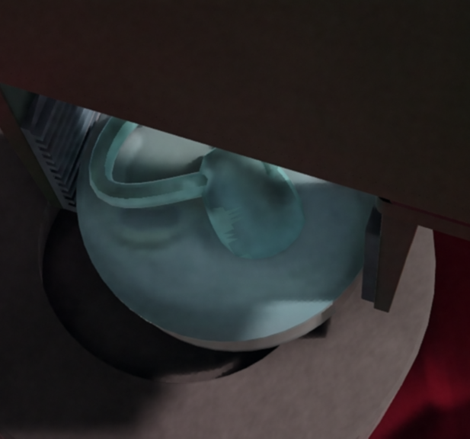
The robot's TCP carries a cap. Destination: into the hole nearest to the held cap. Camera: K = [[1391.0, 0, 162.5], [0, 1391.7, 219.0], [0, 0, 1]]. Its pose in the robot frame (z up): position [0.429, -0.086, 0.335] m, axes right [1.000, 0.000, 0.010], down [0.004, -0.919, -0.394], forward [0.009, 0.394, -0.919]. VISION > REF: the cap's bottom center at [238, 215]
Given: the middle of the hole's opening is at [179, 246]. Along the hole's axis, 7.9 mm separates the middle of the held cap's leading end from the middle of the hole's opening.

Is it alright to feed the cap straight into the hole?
No. Tilt the cap's top 8° right and 9° away from the camera, pivoting on its bottom. Shift the cap 13 mm left and 6 mm towards the camera. Then guide it straight in.

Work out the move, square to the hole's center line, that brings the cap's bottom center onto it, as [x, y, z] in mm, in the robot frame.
[-13.4, -4.5, 0.0]

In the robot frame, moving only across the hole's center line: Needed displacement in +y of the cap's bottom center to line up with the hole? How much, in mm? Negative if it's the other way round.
-5

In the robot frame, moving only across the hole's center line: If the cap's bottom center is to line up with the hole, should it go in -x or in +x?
-x

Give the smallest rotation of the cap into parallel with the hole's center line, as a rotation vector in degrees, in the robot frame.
[-8, 9, 0]
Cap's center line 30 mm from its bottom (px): [224, 177]
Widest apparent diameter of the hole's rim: 284 px
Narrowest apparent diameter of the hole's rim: 262 px
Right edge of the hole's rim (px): [321, 260]
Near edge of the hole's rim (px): [164, 382]
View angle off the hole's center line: 22°
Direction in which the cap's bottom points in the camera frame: [0.15, 0.26, 0.95]
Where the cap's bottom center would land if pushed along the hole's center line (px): [236, 228]
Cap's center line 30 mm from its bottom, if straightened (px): [246, 158]
